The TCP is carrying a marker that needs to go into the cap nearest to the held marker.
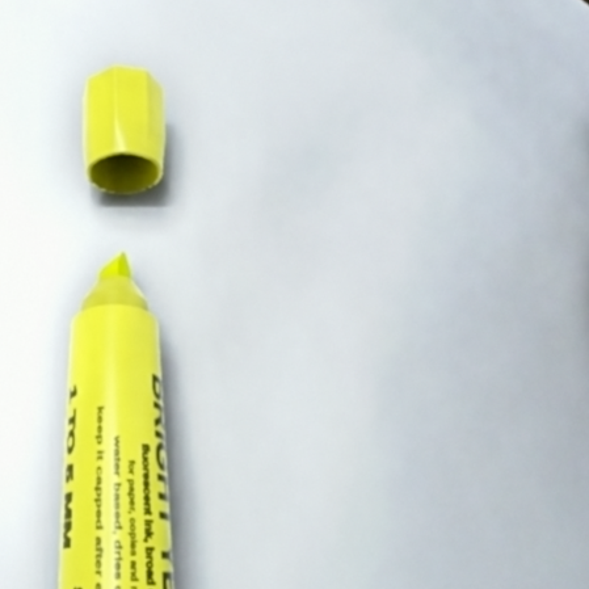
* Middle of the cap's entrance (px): (124, 174)
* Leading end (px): (116, 255)
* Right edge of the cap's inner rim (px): (159, 173)
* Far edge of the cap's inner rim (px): (124, 192)
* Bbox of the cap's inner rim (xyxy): [89, 153, 158, 192]
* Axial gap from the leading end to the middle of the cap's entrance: 16.8 mm
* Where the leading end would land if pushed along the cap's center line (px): (116, 185)
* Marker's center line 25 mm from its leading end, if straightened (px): (118, 375)
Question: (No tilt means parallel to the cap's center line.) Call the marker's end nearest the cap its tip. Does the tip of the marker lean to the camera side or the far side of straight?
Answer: It leans to the far side, by 9°.
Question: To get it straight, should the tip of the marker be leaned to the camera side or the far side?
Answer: Lean it 9° to the camera side.
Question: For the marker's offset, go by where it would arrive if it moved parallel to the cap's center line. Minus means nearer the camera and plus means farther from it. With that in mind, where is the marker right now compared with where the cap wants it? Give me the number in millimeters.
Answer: +4.4 mm
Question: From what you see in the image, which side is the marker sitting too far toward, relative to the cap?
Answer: The left
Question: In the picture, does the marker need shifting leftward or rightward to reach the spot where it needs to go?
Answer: It needs shifting rightward.
